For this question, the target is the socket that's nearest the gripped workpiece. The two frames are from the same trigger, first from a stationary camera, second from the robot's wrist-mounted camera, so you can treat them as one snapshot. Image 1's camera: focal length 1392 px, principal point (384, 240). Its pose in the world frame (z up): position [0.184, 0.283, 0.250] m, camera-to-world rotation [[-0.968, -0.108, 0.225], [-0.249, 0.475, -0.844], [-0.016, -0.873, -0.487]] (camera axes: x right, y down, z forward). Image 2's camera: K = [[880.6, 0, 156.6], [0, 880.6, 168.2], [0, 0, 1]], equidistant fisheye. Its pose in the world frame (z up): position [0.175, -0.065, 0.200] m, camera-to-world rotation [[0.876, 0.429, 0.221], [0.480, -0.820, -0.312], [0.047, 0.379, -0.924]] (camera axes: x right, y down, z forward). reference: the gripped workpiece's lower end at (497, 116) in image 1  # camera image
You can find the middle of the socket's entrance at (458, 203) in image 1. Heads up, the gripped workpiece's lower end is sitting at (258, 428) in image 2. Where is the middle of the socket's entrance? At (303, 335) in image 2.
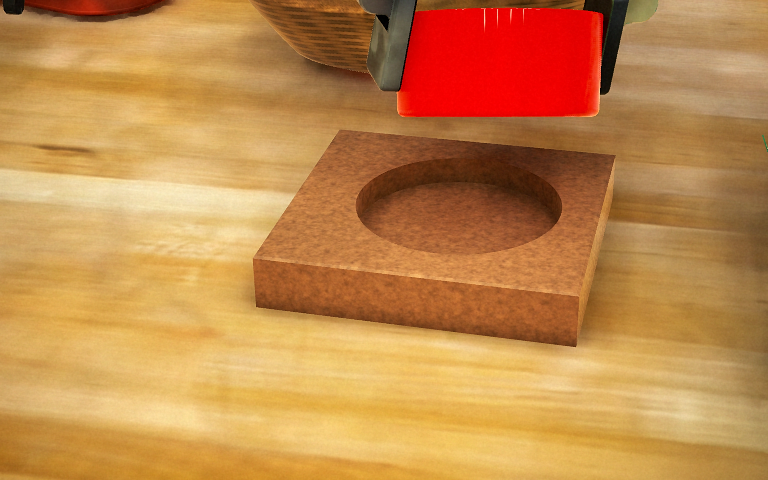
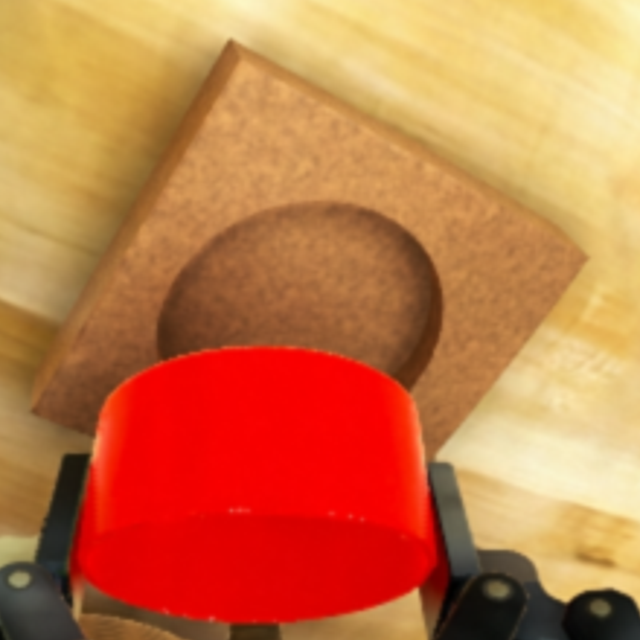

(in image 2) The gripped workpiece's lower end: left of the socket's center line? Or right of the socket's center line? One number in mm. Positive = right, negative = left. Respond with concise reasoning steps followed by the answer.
Leading end at (258, 428), socket at (303, 335)
Gap along the axis ≈ 29.7 mm
Pushed straight in, it lands at (241, 353)
Its miss has a component of 64.6 px left
Scale that way ≈ 4.02 px/mm
Offset = 64.6 / 4.02 = 16.1 mm
So: -16.1
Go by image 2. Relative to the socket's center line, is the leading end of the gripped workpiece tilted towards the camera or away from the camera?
Towards
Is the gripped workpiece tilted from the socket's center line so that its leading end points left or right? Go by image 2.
Right
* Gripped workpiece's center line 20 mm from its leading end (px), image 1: (497, 59)
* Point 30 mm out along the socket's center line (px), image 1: (459, 126)
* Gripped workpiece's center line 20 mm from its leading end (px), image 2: (257, 510)
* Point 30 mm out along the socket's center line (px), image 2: (328, 408)
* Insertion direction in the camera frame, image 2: [-0.05, -0.38, 0.92]
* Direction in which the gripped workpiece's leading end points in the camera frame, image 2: [0.07, -0.71, 0.70]
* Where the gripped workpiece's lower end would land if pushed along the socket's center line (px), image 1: (495, 192)
